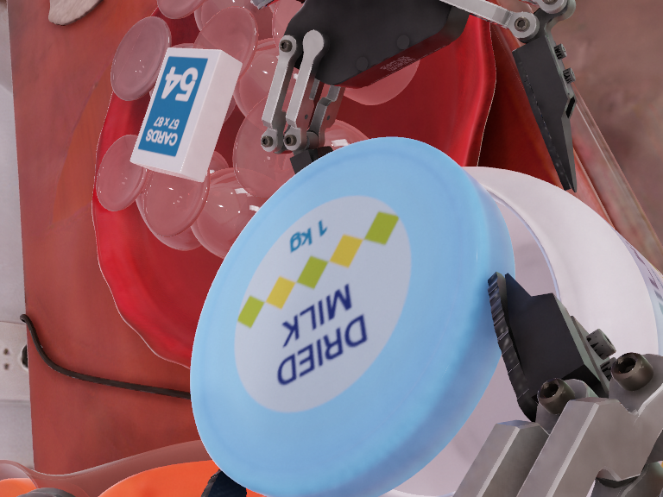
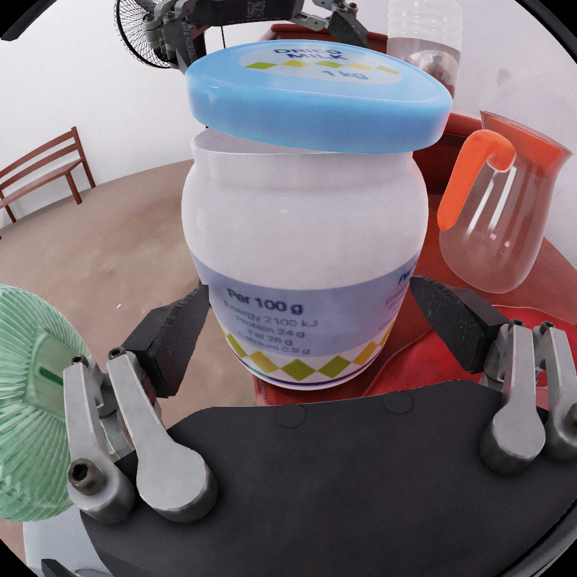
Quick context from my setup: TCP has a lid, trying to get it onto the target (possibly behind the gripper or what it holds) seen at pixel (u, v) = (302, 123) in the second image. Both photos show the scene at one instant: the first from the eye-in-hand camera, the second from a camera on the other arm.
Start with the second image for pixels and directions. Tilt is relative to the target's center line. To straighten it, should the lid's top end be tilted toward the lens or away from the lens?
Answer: Away from the lens, 16 degrees.
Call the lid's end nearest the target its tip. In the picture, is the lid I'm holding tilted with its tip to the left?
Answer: Yes
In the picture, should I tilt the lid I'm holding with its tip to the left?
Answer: No
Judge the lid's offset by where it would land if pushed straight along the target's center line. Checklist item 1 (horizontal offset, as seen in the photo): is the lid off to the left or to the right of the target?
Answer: Right
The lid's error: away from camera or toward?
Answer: Toward the camera.
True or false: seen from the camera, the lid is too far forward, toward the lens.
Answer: True
